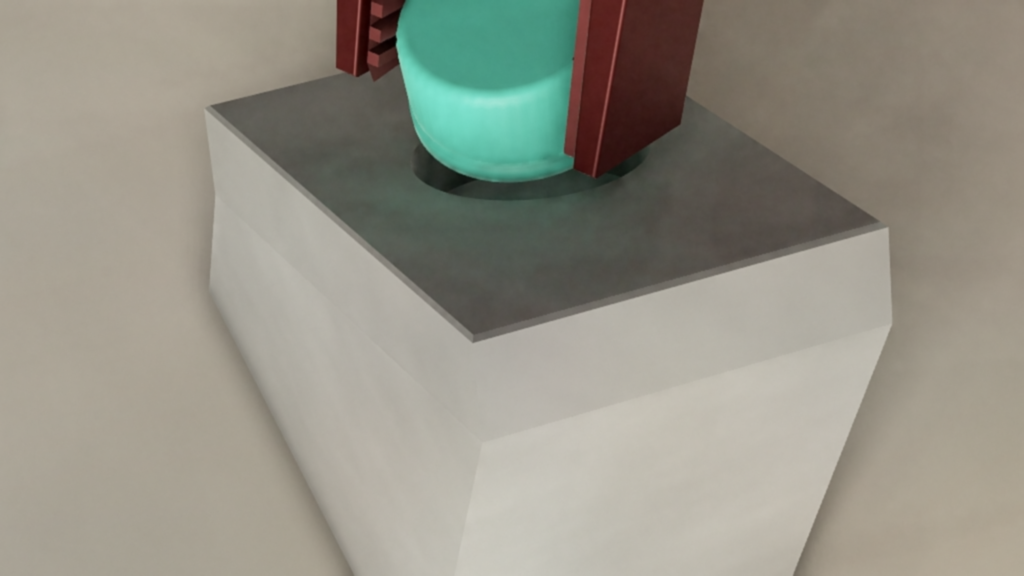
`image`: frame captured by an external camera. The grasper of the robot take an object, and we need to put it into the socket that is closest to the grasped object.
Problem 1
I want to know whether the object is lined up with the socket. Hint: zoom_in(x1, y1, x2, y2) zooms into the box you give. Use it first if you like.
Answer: zoom_in(340, 0, 730, 390)
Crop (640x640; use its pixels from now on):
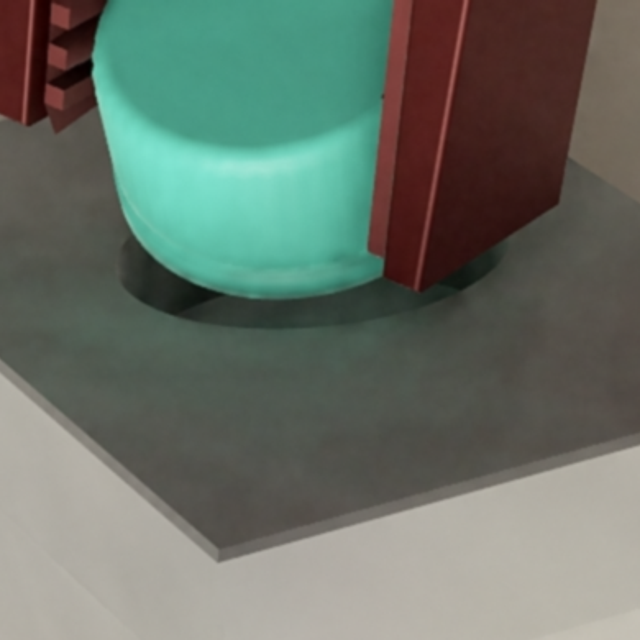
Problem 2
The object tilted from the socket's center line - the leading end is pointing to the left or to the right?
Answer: Right
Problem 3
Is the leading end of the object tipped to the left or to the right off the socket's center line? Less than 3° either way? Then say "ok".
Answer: Right
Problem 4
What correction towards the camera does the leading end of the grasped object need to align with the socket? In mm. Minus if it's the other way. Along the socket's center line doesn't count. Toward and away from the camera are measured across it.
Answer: -0.5
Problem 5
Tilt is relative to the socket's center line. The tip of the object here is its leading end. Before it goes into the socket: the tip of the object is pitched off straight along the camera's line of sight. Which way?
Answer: Away from the lens
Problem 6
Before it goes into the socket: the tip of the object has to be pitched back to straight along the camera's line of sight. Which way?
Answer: Toward the lens
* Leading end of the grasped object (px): (302, 156)
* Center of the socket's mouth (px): (312, 248)
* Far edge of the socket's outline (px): (306, 175)
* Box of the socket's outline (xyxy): [116, 173, 510, 328]
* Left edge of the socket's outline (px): (115, 266)
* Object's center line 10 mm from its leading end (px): (284, 80)
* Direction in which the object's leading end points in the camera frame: [0.16, 0.63, 0.76]
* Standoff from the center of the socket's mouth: 9.1 mm
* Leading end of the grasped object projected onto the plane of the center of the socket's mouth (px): (310, 251)
